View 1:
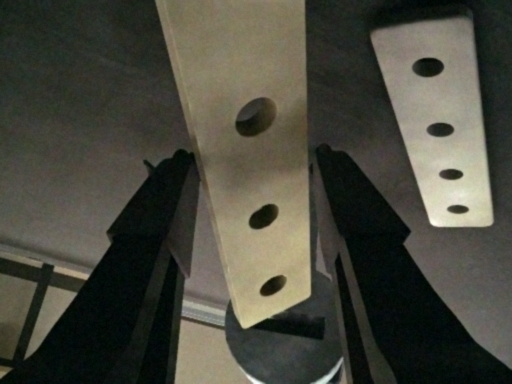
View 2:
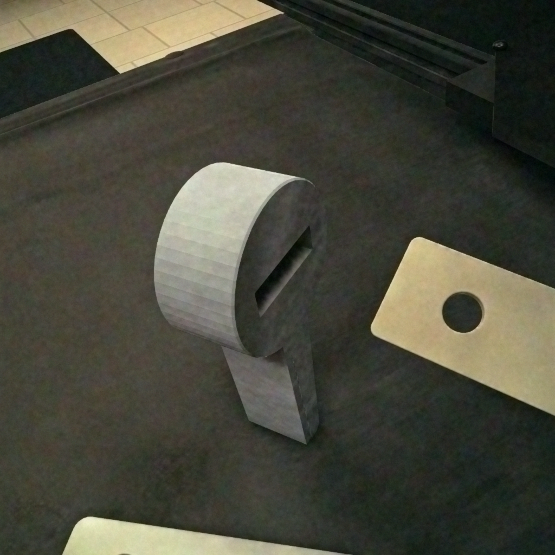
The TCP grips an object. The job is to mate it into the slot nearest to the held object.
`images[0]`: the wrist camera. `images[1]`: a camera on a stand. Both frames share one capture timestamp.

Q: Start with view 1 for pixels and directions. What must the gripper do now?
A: Swing the object's rear end 15° toward the bottom of the picture, pivoting on its leading end. Roll it 39° clockwise, as seen from its rear end. Move the object 4 mm to the right. Then push it straight in.
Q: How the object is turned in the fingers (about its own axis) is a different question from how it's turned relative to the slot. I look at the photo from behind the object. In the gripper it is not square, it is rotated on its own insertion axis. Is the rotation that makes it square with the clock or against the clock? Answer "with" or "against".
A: with
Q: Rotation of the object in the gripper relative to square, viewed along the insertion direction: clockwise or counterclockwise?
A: Counterclockwise
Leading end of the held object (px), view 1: [274, 306]
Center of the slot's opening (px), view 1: [287, 322]
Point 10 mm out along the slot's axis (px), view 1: [286, 316]
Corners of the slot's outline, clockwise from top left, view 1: [252, 305], [326, 317], [323, 340], [248, 327]
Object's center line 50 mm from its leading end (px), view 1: [263, 220]
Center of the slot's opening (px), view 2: [285, 269]
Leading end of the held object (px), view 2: [389, 284]
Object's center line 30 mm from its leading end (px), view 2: [504, 333]
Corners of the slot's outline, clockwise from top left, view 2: [309, 224], [312, 249], [260, 318], [254, 293]
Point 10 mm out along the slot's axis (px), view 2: [318, 278]
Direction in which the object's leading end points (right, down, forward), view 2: [-0.89, -0.39, 0.24]
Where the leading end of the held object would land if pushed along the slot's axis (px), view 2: [291, 258]
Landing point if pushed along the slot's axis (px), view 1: [278, 324]
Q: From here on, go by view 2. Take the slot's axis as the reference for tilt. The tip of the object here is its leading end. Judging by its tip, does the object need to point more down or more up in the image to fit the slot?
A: down
